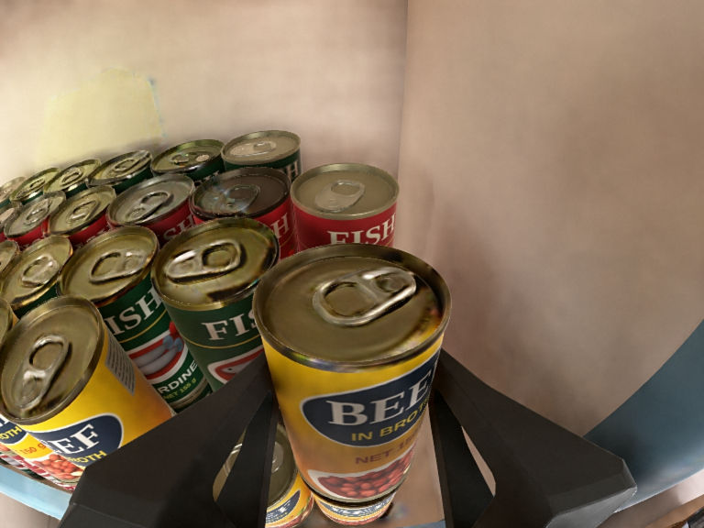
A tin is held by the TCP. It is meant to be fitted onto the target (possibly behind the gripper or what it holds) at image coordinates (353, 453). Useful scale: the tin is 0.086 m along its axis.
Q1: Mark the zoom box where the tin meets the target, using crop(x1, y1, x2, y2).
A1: crop(210, 208, 530, 528)
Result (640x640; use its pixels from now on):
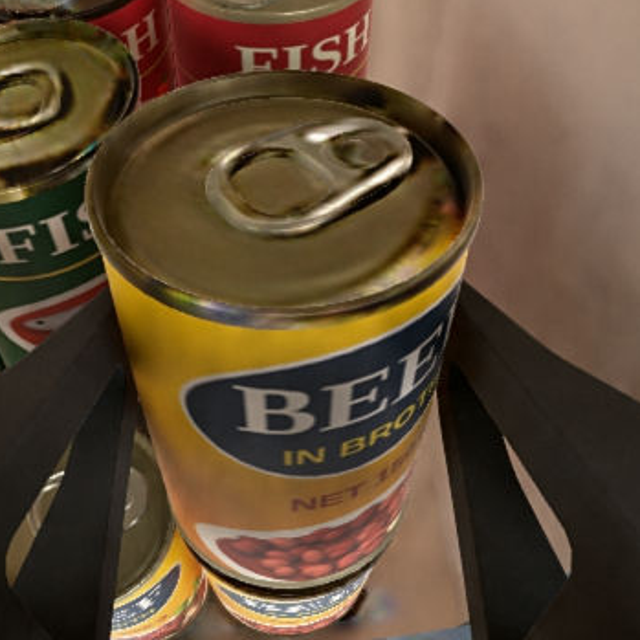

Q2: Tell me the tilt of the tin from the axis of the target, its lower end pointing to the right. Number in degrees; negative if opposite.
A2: 0

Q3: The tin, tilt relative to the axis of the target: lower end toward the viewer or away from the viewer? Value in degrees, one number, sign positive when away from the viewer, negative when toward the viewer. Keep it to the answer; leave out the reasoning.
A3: -9

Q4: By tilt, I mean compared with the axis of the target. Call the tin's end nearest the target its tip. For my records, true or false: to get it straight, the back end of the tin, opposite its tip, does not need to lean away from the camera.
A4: True

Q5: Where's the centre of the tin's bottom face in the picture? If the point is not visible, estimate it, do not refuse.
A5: [287, 479]

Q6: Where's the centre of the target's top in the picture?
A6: [287, 490]

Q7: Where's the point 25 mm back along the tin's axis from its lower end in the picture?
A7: [287, 420]

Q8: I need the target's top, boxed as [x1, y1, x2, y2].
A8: [172, 390, 401, 599]

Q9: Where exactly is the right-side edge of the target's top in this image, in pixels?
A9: [403, 486]

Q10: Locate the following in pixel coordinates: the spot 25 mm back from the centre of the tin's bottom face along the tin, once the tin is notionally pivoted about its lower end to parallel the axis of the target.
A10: [287, 438]

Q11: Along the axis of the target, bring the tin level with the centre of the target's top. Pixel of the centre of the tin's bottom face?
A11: [287, 491]
